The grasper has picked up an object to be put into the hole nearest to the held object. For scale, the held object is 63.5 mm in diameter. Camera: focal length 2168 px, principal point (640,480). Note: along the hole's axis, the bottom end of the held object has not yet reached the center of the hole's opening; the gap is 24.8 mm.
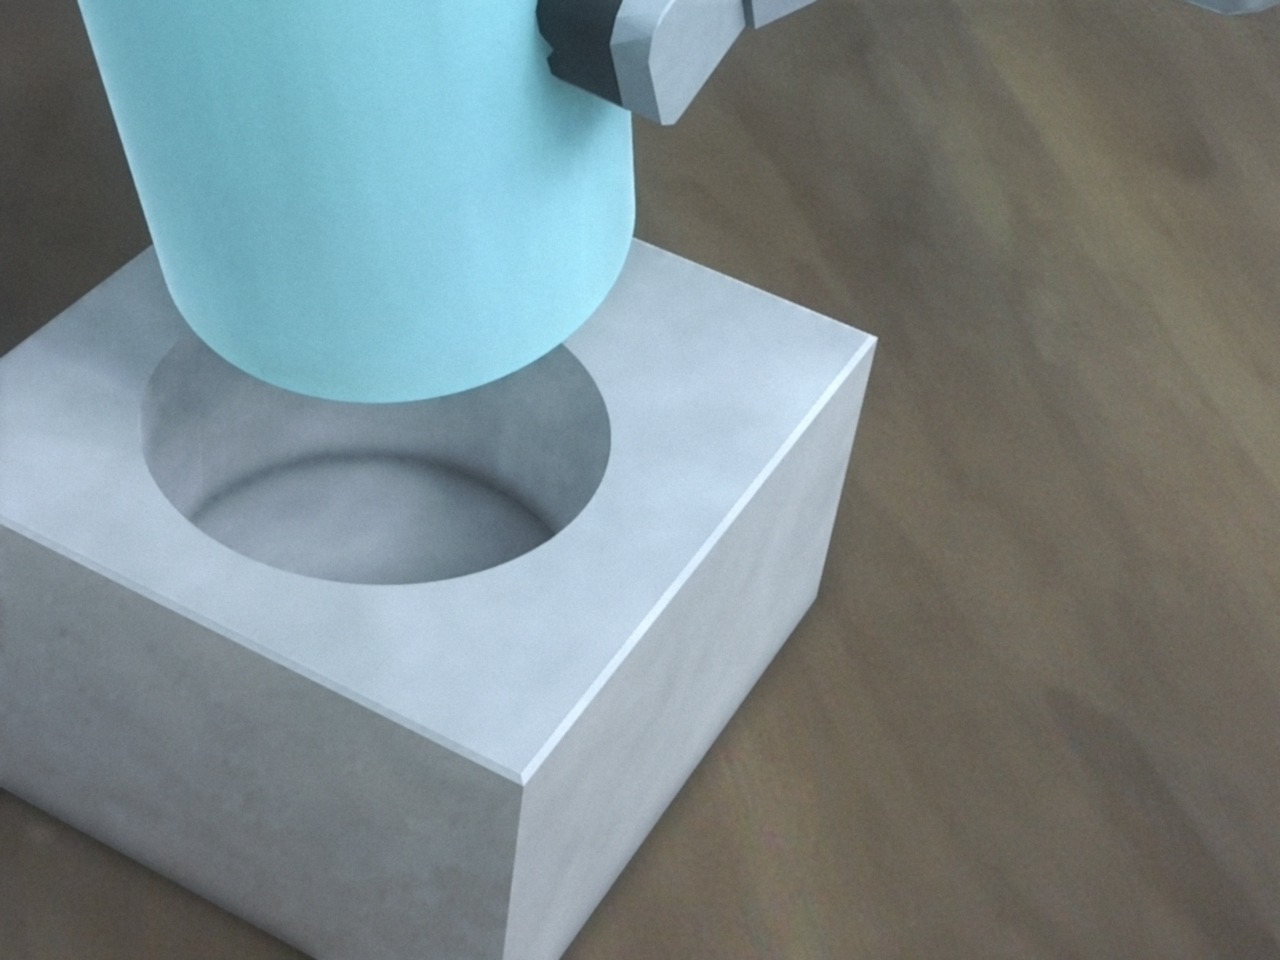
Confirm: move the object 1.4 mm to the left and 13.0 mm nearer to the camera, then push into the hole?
No. Tilt the object's top 9° to the right and 12° further from the camera, pivoting on its leading end. Then make that move, and push it straight in.
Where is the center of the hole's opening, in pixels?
(378,419)
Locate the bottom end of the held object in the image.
(398,216)
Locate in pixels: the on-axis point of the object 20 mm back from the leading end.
(379,108)
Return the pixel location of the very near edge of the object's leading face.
(397,403)
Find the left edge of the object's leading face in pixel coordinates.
(161,227)
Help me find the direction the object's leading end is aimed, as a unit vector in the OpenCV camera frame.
[0.03, 0.58, 0.81]
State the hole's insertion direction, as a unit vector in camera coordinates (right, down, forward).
[-0.11, 0.74, 0.66]
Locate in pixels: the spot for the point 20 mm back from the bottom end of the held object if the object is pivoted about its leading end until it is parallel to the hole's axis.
(404,88)
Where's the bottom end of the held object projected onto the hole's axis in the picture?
(384,274)
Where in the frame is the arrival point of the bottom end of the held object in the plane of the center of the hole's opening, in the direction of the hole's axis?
(391,360)
